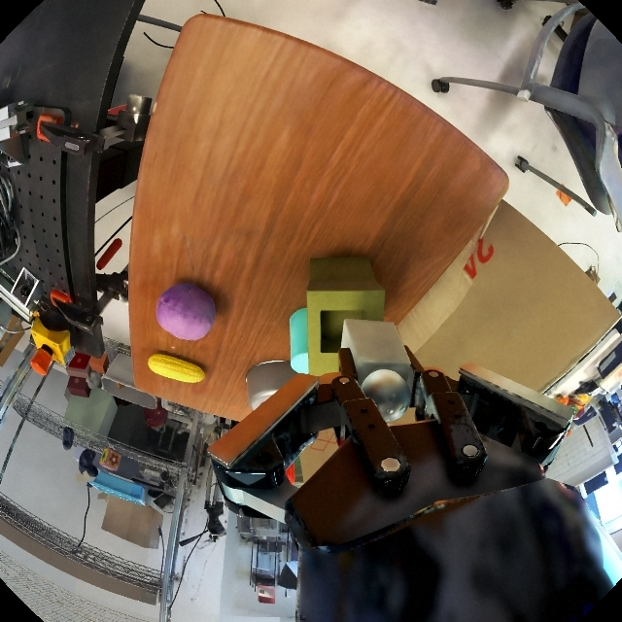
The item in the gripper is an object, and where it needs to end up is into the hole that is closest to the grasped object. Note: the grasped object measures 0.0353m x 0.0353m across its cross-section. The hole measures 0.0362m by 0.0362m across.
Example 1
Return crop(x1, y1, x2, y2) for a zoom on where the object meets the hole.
crop(250, 240, 440, 430)
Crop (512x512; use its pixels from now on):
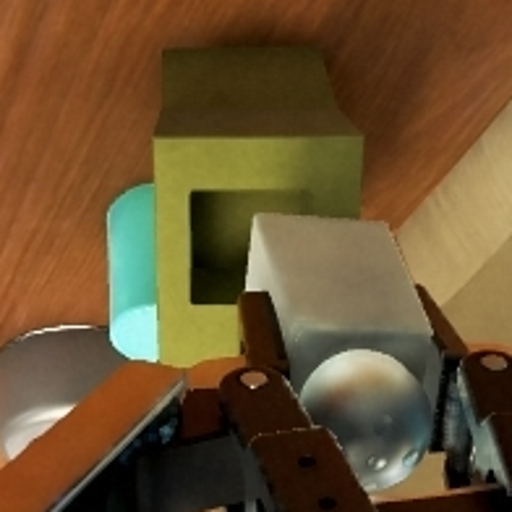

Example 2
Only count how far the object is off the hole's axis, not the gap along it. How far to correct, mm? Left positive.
15 mm

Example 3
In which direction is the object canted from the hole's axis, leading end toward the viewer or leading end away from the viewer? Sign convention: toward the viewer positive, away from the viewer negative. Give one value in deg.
1

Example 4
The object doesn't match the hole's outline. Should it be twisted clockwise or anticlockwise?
anticlockwise

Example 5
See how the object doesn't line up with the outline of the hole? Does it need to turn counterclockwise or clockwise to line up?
counterclockwise

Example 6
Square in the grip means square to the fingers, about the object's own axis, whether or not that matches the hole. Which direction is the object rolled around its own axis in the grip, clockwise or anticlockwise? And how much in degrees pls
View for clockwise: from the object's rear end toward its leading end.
Clockwise, 6 degrees

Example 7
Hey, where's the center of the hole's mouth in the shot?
(250, 249)

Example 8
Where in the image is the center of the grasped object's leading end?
(312, 279)

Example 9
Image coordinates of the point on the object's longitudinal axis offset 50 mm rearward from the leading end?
(347, 377)

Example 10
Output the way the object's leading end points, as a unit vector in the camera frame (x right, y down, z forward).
[0.03, -0.29, 0.96]

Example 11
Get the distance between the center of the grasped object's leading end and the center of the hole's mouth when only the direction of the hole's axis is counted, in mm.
27 mm

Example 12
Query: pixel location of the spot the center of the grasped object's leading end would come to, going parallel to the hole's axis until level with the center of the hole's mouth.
(300, 243)
